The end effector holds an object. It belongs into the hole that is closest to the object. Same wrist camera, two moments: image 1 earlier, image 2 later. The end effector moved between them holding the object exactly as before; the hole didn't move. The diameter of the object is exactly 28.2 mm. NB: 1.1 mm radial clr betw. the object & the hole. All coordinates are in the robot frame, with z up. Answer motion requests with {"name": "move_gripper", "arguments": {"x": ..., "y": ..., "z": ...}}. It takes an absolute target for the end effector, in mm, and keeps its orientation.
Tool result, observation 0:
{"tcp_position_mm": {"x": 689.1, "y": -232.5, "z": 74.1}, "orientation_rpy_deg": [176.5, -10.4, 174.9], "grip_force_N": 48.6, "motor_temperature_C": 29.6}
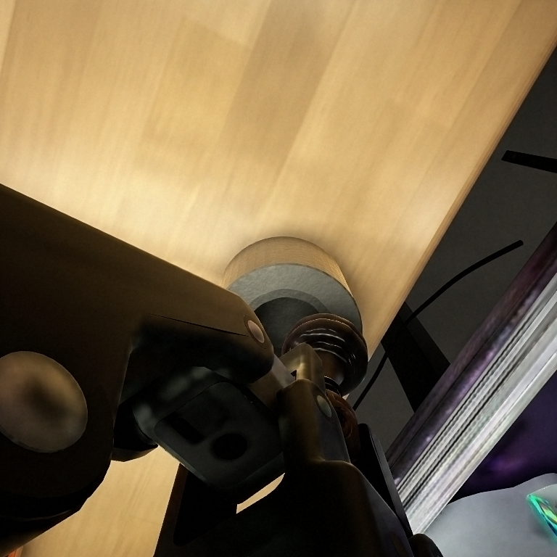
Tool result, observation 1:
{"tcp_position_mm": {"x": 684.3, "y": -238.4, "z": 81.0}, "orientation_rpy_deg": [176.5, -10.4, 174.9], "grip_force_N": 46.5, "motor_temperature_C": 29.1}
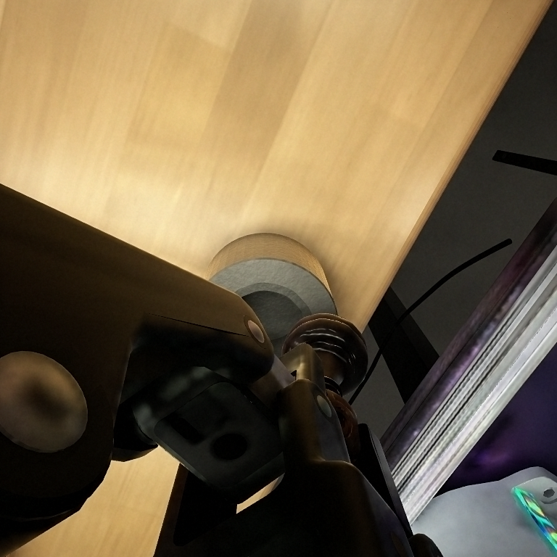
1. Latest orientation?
[176.5, -10.4, 174.9]
